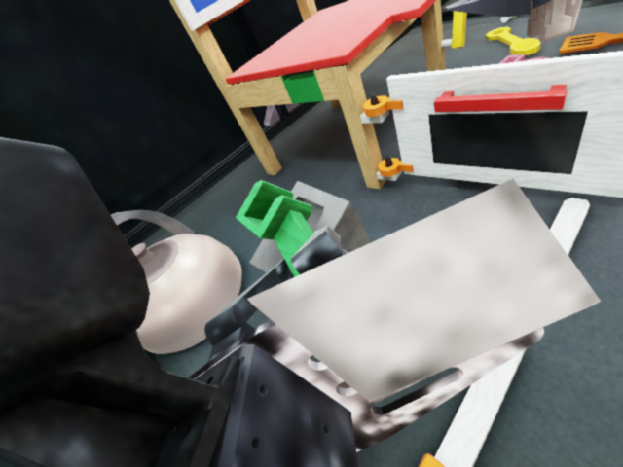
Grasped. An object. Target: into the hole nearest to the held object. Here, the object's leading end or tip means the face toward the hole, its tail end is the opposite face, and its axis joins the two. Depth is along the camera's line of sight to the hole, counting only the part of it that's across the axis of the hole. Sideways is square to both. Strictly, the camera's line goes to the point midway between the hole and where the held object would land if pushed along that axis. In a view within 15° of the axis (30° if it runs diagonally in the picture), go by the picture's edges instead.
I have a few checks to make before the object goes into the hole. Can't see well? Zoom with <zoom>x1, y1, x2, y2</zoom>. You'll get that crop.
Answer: <zoom>230, 130, 370, 270</zoom>
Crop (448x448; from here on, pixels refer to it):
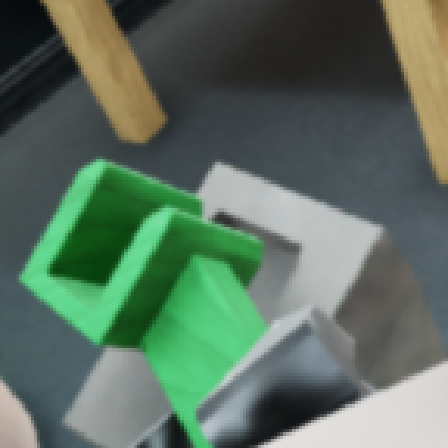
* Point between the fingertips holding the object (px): (237, 371)
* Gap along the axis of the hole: 15.3 mm

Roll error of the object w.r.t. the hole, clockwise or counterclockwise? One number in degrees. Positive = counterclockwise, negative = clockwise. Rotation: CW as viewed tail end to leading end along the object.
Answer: -10
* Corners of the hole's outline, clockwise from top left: (213, 207), (307, 247), (235, 374), (143, 326)
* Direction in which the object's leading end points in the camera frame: [0.45, 0.08, 0.89]
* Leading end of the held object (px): (200, 275)
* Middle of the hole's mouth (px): (224, 287)
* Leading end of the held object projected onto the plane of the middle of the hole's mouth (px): (228, 300)
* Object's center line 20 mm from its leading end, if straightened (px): (158, 239)

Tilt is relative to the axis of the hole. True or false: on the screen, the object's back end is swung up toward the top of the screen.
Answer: False

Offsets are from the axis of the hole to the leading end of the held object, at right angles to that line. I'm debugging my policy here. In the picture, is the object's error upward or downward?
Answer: Downward

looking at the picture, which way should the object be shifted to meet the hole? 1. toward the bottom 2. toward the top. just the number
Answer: 2

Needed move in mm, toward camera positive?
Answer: -3.3 mm

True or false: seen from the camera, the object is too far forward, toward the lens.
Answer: True

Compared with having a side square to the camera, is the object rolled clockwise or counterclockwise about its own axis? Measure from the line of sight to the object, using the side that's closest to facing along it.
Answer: Clockwise
